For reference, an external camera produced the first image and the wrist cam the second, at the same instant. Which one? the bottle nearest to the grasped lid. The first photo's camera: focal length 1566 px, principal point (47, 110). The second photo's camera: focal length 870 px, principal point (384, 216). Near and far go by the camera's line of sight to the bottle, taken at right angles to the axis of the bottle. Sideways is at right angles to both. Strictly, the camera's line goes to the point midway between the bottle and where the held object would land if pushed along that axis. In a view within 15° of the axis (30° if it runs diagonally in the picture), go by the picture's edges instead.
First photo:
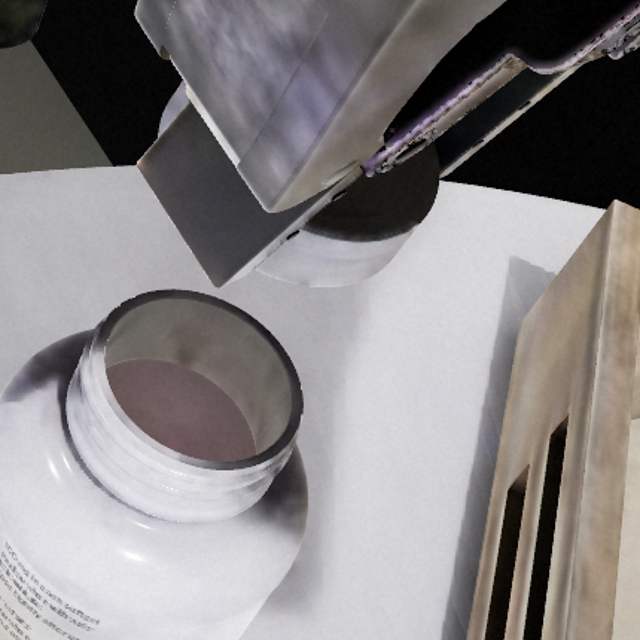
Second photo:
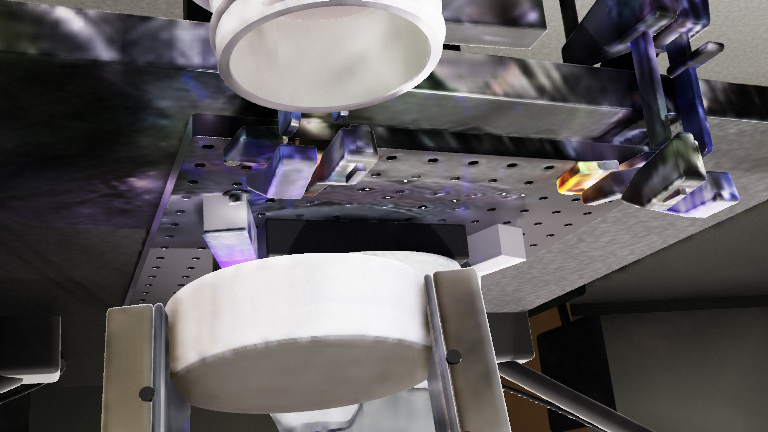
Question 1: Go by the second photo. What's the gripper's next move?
Swing the grasped lid's rear end 6° farther from the camera, pivoting on its leading end. Move the grasped lid 8.0 mm right and 7.6 mm closer to the camera. Then guide it straight on.
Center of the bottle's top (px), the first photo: (199, 375)
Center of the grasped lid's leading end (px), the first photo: (283, 173)
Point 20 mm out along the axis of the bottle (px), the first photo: (241, 297)
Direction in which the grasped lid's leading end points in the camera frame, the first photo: [-0.32, 0.62, 0.72]
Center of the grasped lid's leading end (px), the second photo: (301, 306)
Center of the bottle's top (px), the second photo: (331, 63)
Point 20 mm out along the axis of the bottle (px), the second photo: (343, 181)
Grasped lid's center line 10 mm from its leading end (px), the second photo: (306, 371)
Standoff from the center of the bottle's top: 36.4 mm
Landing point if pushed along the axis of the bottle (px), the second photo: (283, 90)
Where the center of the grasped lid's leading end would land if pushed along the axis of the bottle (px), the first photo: (205, 322)
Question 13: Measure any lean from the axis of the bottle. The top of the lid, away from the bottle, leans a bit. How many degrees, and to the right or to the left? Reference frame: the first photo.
6° to the right
